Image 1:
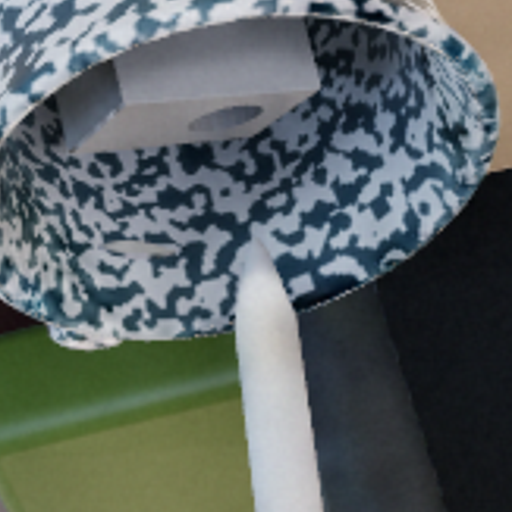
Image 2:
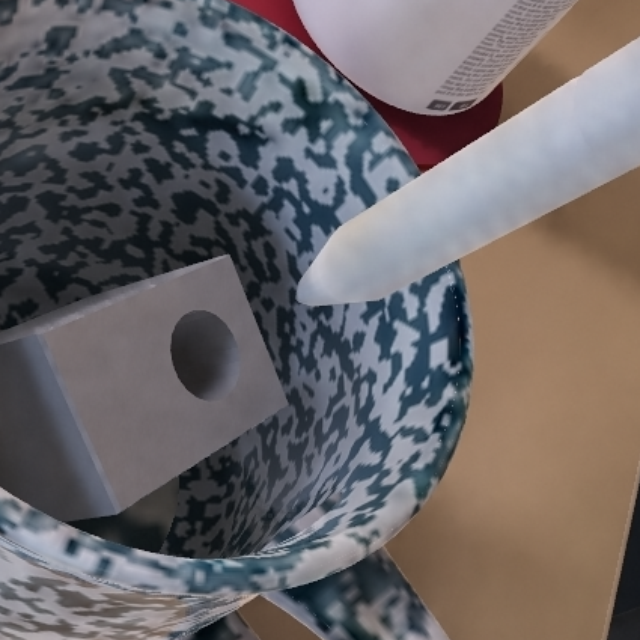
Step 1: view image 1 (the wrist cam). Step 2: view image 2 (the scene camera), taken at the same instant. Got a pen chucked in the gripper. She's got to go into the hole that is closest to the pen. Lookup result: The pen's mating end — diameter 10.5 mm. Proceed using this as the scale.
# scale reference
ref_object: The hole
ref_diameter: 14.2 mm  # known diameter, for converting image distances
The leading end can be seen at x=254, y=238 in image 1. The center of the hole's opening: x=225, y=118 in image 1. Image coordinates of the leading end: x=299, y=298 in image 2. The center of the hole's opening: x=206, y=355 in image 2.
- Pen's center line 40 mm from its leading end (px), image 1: x=282, y=456
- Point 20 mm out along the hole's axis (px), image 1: x=250, y=221
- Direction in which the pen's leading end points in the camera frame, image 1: [-0.05, -0.88, 0.47]
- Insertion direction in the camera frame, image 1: [-0.21, -0.95, 0.22]
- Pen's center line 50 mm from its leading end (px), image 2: x=543, y=158
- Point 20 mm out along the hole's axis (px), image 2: x=304, y=331
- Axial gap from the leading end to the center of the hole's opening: 24.3 mm
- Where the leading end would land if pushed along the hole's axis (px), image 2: x=178, y=330
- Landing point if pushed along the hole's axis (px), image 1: x=223, y=110
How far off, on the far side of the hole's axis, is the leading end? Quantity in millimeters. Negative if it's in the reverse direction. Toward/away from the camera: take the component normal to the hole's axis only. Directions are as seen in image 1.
-6.3
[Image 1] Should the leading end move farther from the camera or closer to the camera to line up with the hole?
Farther
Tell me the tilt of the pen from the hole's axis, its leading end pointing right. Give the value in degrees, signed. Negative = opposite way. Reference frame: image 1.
+6
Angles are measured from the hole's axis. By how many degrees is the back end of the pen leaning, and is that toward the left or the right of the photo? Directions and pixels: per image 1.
6°, toward the left.
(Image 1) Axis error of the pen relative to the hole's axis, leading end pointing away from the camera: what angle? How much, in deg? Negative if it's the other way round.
+16
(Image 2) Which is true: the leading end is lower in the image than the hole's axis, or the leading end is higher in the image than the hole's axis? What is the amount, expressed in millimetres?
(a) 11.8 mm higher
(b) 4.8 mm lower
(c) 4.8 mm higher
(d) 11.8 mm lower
c
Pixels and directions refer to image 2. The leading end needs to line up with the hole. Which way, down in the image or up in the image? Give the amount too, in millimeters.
Down, 4.8 mm
